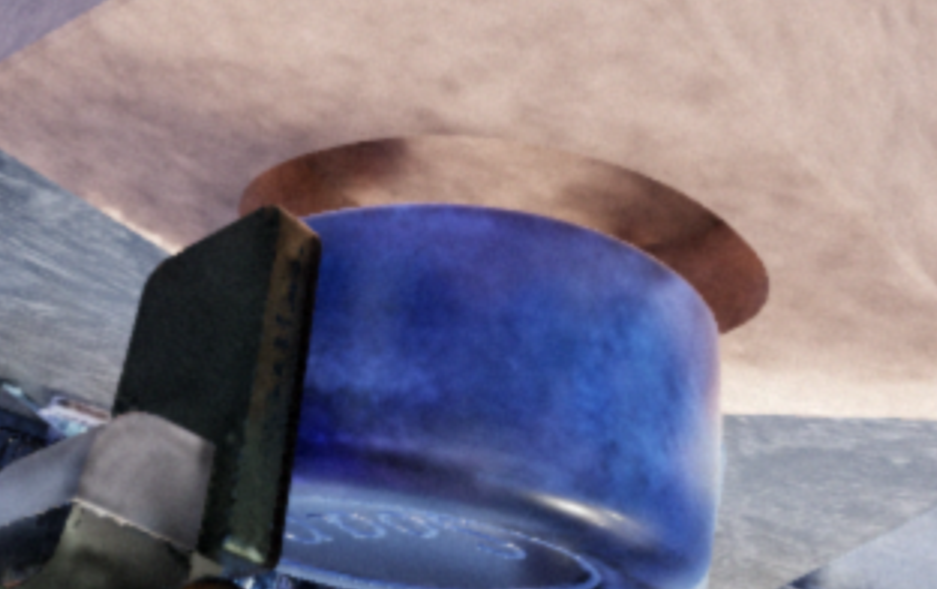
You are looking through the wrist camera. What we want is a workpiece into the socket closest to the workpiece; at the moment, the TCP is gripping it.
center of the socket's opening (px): x=472, y=260
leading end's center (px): x=425, y=315
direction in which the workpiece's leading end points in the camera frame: [0.23, -0.82, 0.52]
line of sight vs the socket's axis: 67°
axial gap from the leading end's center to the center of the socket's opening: 10.9 mm
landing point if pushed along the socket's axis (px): x=448, y=240
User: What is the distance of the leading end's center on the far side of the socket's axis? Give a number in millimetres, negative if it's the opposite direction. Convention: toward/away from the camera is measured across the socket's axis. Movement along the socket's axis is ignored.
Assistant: -4.0
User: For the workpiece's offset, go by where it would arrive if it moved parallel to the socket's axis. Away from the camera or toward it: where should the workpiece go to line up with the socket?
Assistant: Away from it
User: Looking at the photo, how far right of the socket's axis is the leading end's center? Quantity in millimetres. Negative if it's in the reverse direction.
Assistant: -3.9
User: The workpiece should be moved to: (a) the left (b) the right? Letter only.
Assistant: b
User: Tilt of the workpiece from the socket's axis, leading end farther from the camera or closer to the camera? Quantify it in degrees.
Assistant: farther, 4°
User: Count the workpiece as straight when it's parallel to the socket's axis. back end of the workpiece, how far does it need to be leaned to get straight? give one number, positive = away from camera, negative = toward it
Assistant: +4°
